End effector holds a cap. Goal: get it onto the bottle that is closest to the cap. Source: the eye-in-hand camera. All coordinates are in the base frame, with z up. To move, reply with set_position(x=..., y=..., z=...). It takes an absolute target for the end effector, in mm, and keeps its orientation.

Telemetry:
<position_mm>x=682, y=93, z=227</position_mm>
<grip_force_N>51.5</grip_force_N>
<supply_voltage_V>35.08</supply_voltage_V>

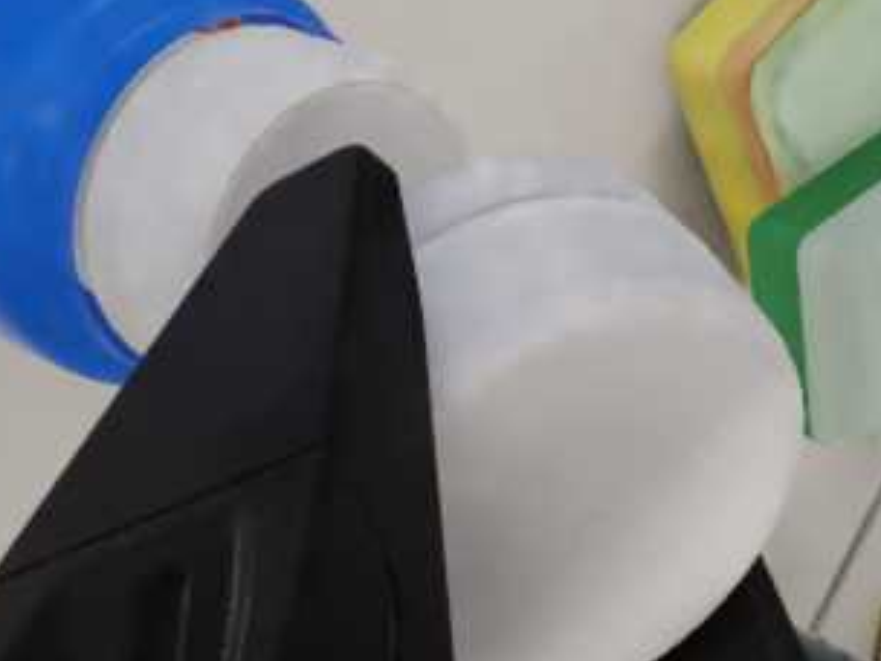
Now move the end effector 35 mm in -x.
set_position(x=647, y=93, z=227)

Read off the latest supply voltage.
35.08 V

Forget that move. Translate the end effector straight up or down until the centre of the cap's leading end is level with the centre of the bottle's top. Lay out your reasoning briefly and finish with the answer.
Now at x=682, y=93, z=227
Move by x=0, y=0, z=-20
x: 682 + 0 = 682
y: 93 + 0 = 93
z: 227 - 20 = 207
=> set_position(x=682, y=93, z=207)
